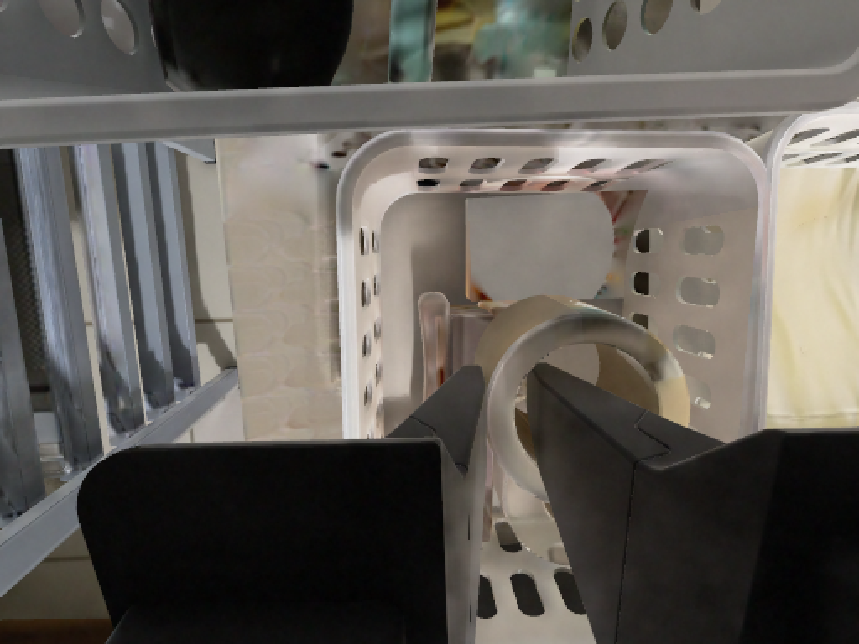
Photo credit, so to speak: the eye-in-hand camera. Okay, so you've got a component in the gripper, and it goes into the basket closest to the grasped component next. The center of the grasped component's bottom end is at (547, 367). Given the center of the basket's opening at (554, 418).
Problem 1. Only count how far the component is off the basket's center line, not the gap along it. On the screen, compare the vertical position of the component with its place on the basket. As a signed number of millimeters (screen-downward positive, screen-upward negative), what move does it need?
+17.1 mm
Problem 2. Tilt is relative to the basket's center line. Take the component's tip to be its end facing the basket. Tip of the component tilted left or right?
Right
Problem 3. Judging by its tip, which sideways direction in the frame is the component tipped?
Right
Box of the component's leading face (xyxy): [474, 294, 621, 437]
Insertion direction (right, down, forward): [-0.06, -0.15, 0.99]
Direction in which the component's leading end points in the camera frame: [0.03, -0.14, 0.99]
